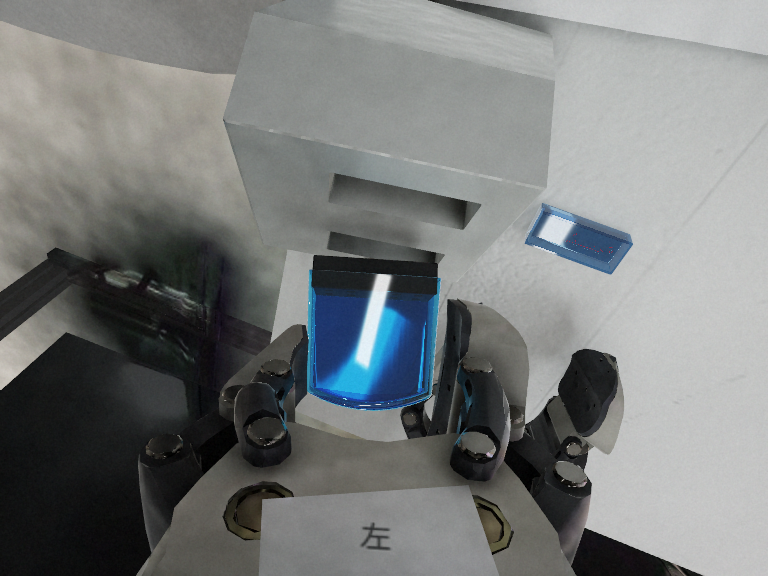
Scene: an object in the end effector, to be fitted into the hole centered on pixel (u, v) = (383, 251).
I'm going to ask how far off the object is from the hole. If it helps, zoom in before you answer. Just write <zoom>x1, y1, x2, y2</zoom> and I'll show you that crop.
<zoom>170, 140, 580, 550</zoom>
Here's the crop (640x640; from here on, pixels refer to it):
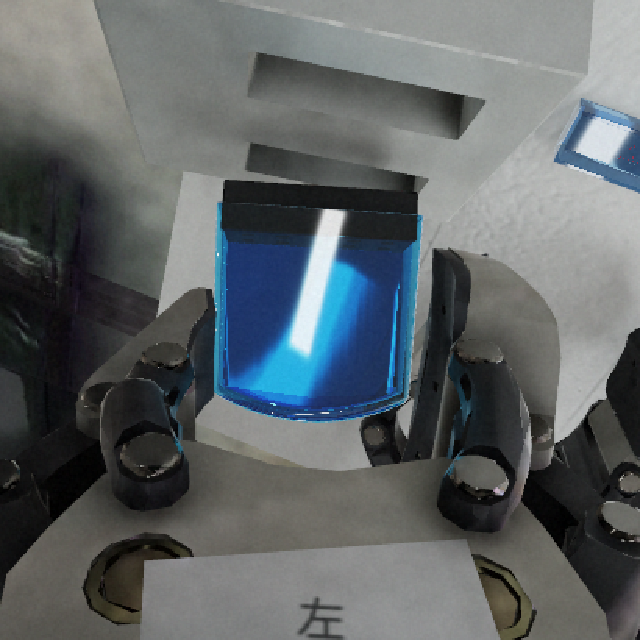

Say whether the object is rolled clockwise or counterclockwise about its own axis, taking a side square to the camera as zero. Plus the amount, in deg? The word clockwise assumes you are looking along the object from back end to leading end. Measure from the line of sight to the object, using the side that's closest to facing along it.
clockwise, 2.7 degrees

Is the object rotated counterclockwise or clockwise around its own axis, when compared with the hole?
counterclockwise

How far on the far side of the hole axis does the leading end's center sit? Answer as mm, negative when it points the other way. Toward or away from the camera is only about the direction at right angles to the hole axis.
-21.2

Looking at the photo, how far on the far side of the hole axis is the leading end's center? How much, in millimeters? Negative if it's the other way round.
-21.2

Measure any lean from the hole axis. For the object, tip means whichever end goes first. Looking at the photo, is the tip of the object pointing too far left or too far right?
It's pointing too far left.

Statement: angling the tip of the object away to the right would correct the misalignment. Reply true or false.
true

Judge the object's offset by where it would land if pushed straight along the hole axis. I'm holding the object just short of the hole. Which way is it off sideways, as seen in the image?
Left.

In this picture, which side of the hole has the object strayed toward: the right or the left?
It has strayed toward the left.

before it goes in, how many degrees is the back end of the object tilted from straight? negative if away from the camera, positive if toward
-5.1°
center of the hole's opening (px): (333, 174)
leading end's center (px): (320, 192)
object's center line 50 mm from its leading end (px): (309, 396)
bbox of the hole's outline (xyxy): [244, 141, 430, 203]
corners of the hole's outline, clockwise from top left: (245, 141), (430, 178), (411, 203), (244, 170)
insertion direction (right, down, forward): [0.16, -0.95, 0.28]
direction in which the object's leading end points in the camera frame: [0.05, -0.98, 0.19]
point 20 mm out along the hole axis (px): (321, 242)
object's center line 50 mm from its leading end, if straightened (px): (283, 393)
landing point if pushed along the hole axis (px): (328, 143)
